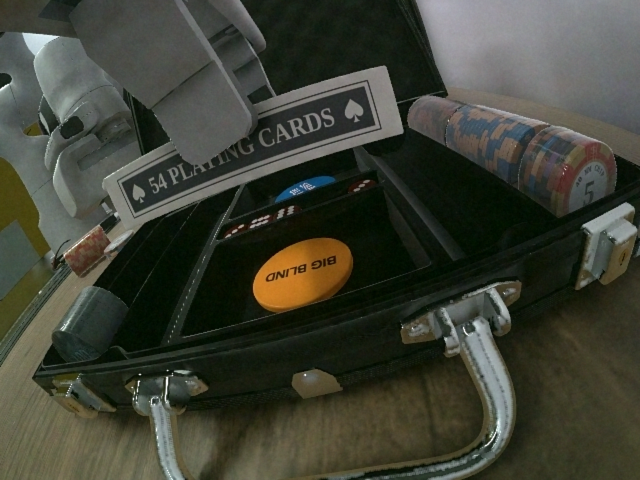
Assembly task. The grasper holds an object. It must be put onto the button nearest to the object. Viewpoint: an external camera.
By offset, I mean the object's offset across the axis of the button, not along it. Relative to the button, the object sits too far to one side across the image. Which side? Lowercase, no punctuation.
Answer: right
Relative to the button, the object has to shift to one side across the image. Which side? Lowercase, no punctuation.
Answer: left
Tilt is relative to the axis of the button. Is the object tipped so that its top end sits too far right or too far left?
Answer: right
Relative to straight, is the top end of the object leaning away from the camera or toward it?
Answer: It leans 5.0 degrees away from the camera.
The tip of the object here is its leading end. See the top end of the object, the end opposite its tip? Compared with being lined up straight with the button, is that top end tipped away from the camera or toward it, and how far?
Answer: Away from the camera, 5.0 degrees.
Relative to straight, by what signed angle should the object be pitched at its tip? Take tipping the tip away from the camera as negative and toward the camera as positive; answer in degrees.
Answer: -5.0°
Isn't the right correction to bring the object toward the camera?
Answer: No
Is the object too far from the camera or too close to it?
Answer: Too close to the camera, by 5 mm.
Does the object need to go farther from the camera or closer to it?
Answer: Farther from the camera, by 5 mm.
